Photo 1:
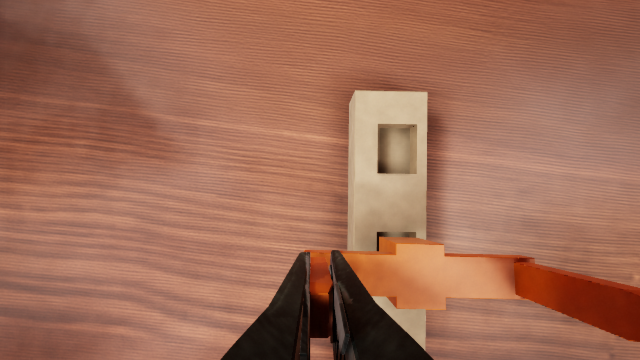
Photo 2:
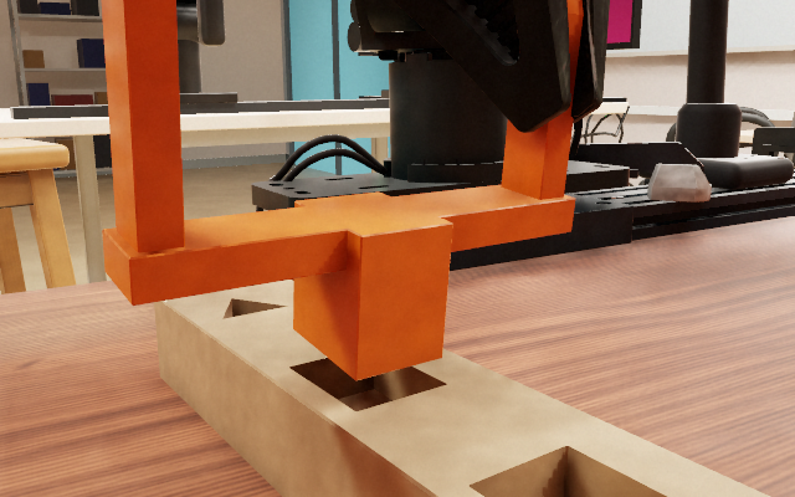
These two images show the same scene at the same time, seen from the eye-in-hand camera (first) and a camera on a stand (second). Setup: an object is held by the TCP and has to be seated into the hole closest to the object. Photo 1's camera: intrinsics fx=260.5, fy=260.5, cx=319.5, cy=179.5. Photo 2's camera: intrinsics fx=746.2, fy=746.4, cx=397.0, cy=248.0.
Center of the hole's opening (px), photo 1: [396, 257]
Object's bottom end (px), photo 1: [398, 262]
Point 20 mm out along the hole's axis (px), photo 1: [408, 268]
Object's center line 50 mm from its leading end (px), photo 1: [442, 289]
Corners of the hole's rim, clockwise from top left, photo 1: [376, 231], [416, 232], [415, 282], [376, 282]
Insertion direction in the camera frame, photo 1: [-0.02, 0.01, 1.00]
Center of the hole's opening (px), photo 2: [365, 375]
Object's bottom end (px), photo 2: [365, 343]
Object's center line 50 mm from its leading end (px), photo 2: [375, 117]
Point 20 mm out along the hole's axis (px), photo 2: [364, 288]
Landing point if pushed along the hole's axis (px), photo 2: [366, 372]
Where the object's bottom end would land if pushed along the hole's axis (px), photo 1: [394, 259]
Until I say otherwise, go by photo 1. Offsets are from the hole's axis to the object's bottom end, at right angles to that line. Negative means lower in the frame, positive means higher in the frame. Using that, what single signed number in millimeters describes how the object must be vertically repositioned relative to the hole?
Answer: +1 mm
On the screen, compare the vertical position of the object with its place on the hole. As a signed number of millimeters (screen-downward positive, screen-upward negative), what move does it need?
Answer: -1 mm
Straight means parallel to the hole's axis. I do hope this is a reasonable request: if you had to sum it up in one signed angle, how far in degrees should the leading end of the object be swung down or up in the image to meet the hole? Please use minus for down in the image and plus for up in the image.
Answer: +6°
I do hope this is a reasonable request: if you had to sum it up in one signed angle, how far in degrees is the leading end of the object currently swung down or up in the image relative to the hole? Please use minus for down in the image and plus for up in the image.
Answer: -6°
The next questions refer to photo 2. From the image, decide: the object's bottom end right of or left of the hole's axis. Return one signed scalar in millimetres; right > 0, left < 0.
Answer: 0
